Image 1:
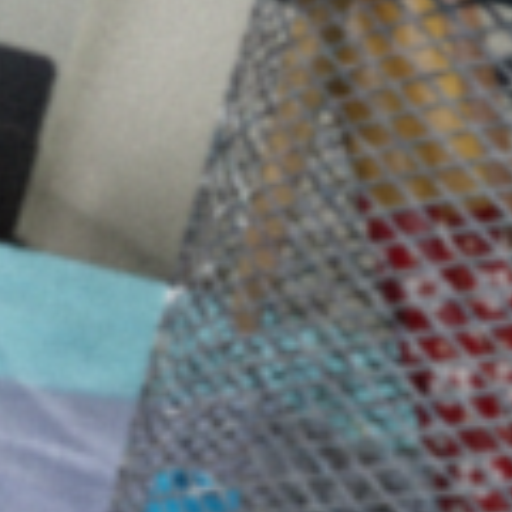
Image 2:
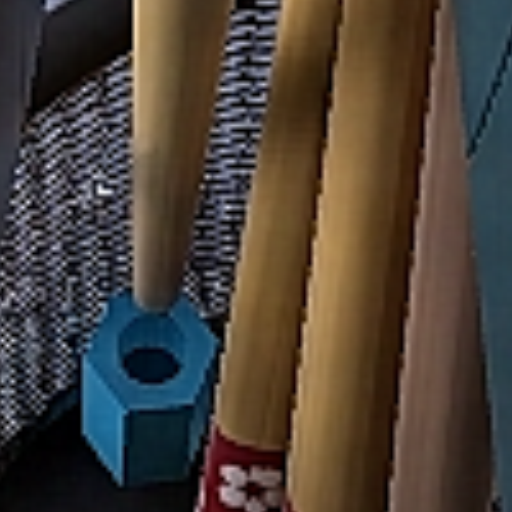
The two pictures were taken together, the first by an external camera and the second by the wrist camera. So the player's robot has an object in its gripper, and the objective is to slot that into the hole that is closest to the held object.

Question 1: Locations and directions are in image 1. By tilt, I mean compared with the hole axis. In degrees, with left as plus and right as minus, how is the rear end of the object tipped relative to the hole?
+4°
